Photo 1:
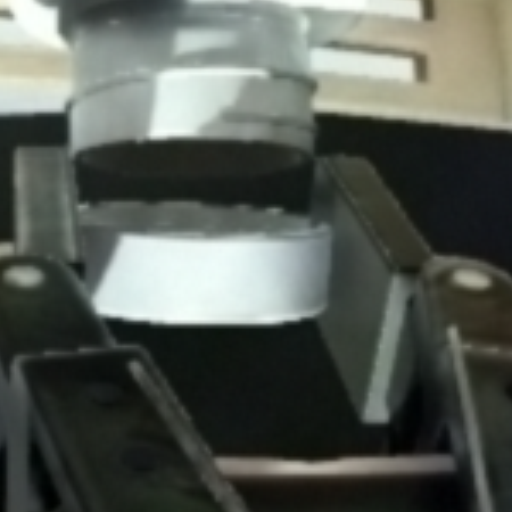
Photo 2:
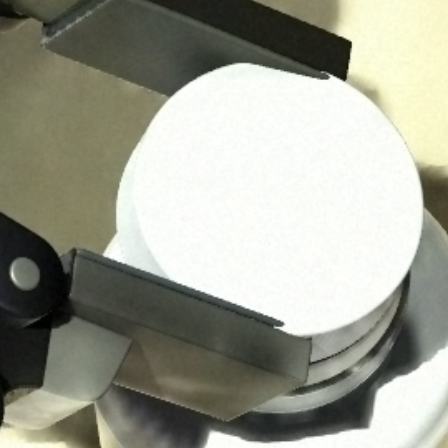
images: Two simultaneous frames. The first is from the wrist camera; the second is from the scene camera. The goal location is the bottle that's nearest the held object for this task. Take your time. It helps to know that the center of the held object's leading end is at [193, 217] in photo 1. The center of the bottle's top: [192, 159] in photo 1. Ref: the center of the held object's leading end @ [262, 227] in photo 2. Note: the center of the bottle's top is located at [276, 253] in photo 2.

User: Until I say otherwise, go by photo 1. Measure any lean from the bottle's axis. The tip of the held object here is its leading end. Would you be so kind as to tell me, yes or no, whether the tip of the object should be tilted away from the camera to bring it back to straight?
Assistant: Yes
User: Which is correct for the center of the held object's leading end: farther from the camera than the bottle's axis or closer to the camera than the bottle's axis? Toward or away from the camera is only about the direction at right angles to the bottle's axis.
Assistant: closer
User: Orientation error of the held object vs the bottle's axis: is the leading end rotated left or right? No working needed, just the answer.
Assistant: right
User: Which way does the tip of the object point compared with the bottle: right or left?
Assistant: Right
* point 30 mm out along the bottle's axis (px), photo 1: [192, 370]
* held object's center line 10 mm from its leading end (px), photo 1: [190, 287]
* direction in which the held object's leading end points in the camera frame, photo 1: [0.02, -0.99, -0.16]
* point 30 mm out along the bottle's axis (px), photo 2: [272, 158]
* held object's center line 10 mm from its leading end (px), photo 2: [278, 199]
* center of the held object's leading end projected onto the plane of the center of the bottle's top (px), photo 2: [263, 253]
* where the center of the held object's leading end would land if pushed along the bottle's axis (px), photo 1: [192, 157]
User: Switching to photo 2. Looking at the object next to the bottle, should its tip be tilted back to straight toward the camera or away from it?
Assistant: Its tip should be tilted back toward the camera.
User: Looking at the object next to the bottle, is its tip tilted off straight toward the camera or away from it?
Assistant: Its tip is tilted off away from the camera.
